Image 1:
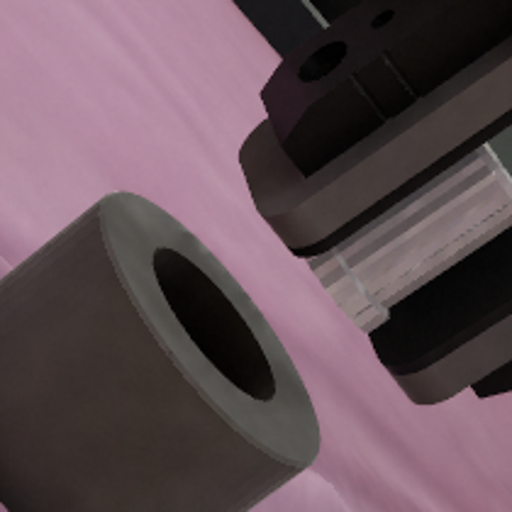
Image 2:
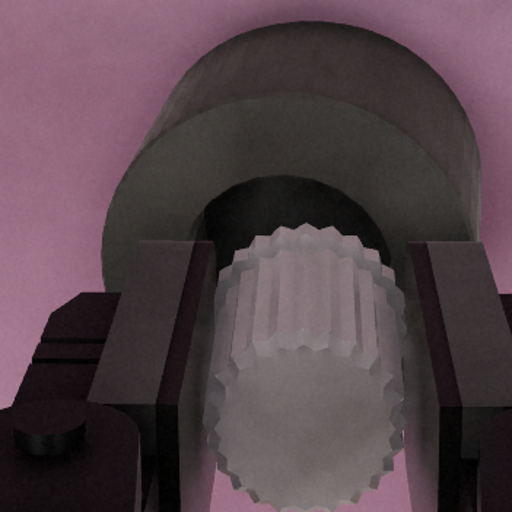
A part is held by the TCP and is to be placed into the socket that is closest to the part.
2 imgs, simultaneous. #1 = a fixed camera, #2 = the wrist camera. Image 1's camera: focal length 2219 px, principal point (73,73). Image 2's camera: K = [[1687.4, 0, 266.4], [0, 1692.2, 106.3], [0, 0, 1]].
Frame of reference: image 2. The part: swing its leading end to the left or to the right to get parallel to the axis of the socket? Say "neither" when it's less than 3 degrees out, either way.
Right

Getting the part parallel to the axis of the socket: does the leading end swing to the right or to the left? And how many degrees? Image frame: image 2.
Right, 5 degrees

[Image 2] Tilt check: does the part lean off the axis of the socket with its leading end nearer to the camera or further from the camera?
Further

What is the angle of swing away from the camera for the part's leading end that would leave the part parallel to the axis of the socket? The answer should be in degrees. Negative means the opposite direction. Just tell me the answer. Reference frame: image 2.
-5

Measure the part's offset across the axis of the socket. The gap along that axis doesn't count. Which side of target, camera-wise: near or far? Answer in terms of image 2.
Near.
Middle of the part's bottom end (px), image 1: (320,265)
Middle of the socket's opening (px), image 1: (214,323)
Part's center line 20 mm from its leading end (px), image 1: (465,167)
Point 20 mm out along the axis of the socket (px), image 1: (349,219)
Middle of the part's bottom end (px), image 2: (307,317)
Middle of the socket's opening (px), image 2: (286,274)
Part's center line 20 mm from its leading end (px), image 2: (304,410)
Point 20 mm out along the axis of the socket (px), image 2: (259,368)
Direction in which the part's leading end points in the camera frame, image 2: [0.03, -0.26, 0.96]
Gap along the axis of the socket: 13.3 mm
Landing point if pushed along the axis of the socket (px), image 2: (321,258)
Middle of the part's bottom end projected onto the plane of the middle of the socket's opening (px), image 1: (232,333)

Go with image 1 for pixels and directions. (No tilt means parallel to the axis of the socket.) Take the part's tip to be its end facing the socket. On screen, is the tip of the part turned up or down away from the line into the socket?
up

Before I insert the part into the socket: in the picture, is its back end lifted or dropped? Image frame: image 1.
Dropped

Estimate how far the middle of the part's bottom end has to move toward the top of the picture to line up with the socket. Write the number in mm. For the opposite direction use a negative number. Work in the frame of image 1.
2.2

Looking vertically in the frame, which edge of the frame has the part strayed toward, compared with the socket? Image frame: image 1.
The bottom edge

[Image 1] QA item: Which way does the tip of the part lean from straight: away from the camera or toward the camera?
The tip leans 6° toward the camera.
